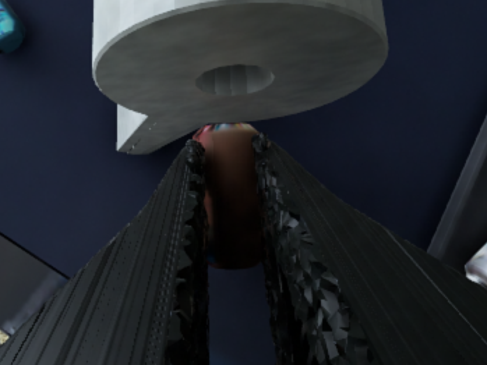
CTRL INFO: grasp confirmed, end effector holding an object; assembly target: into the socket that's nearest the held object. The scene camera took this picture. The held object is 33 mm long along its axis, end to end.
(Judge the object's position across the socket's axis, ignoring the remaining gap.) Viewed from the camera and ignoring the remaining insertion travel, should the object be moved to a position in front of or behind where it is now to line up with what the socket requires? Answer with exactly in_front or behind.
in_front
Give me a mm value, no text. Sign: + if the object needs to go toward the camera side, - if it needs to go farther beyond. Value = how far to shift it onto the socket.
8.8
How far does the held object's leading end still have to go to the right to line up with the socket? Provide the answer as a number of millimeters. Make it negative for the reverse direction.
2.6
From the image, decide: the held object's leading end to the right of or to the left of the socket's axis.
Left
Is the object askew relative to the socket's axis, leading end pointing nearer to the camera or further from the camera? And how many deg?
10.9° nearer
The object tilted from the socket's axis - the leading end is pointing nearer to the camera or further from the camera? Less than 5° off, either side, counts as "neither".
Nearer
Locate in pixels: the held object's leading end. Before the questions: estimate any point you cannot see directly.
(225, 125)
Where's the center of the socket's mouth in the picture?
(234, 81)
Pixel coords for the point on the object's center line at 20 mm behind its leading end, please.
(230, 209)
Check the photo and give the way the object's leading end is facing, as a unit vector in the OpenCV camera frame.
[-0.05, -1.00, 0.04]
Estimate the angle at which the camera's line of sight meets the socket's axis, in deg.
67.2
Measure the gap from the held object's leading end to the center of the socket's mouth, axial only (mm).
7.5
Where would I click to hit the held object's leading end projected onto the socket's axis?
(236, 113)
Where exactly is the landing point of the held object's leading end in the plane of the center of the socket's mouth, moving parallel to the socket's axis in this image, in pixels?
(224, 96)
